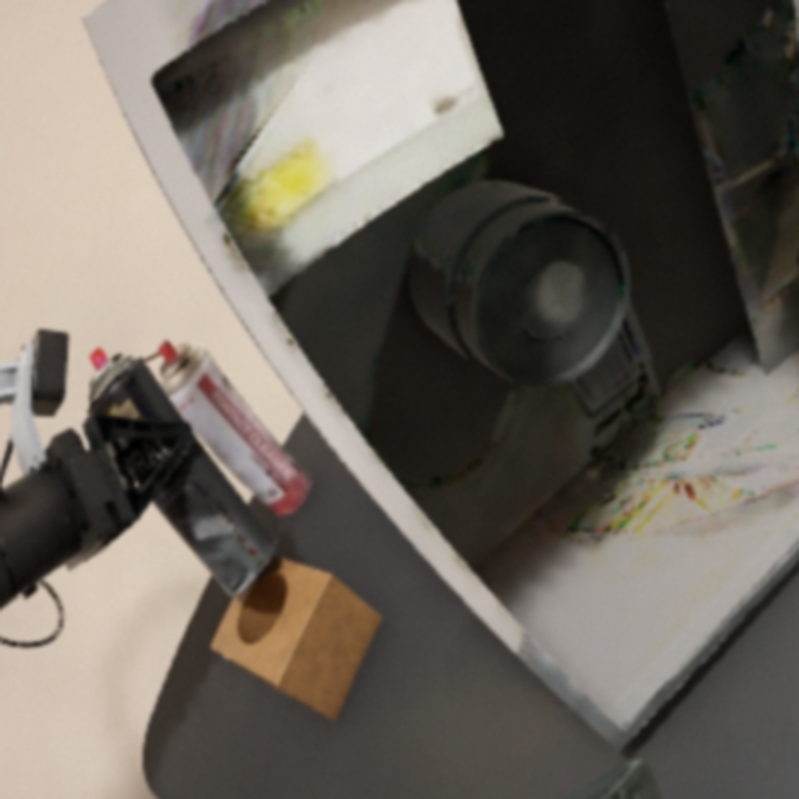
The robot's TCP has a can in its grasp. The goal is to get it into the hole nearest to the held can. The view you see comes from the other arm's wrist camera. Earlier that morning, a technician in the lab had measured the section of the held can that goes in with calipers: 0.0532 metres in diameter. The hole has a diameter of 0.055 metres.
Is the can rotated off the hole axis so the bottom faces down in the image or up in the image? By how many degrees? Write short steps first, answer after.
Bottom at (254, 568)
50 mm back along its center line: (209, 515)
If it were straight, that would be at (206, 527)
The difference has a component of 11.1 px up in the image
At about 1.47 px/mm, that's 11.1 / 1.47 = 7.6 mm
Its rear end leans asin(7.6 / 50) = 9° that way, so its bottom points down in the image
Answer: down, 9°
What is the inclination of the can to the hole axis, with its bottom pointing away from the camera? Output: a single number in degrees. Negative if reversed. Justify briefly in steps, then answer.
If it were straight, the can would be seen about 61° from end-on
It's seen about 78° from end-on
Its rear end leans 78 - 61 = 17° farther from the camera, so its bottom points closer to the camera
Answer: -17
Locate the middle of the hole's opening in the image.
(261, 607)
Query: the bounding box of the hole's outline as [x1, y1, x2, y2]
[237, 572, 287, 644]
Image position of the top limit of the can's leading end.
(278, 541)
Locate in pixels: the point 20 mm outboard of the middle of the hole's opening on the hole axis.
(242, 592)
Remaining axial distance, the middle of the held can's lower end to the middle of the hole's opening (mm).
10.2 mm
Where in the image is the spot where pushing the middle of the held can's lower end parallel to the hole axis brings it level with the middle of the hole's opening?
(263, 576)
